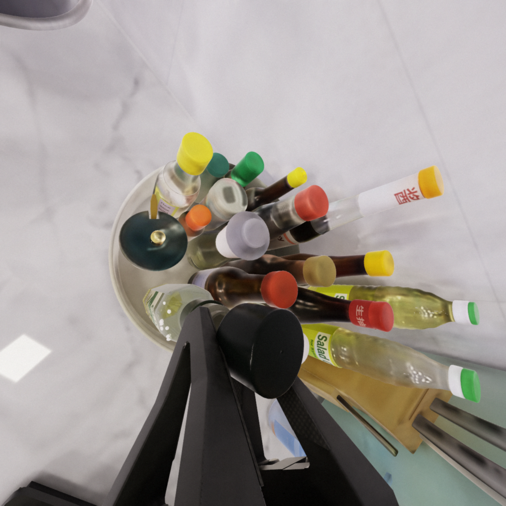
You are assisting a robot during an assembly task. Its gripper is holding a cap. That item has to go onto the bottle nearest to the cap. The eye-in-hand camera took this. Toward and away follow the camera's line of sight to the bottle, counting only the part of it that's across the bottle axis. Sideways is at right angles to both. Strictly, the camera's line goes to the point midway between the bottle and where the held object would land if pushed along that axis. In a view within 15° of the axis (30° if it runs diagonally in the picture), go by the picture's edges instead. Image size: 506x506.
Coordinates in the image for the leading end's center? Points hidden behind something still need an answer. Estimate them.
(243, 337)
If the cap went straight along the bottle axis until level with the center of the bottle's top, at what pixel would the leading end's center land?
(220, 326)
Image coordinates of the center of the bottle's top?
(222, 328)
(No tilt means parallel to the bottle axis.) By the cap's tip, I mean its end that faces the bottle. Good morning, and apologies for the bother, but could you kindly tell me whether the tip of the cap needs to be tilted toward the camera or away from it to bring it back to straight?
Away
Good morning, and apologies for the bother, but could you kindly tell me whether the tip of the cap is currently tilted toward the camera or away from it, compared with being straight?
Toward
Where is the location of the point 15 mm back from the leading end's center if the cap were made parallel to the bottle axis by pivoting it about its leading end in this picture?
(262, 346)
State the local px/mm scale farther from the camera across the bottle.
1.6
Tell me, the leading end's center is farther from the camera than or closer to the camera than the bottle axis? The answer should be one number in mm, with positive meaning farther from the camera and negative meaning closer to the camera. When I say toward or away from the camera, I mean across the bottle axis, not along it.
-2
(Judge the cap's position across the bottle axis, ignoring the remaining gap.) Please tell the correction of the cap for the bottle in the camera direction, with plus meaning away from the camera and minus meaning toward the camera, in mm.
+2 mm
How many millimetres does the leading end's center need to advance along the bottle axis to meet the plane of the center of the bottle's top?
26 mm
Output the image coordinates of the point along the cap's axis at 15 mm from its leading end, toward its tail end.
(267, 346)
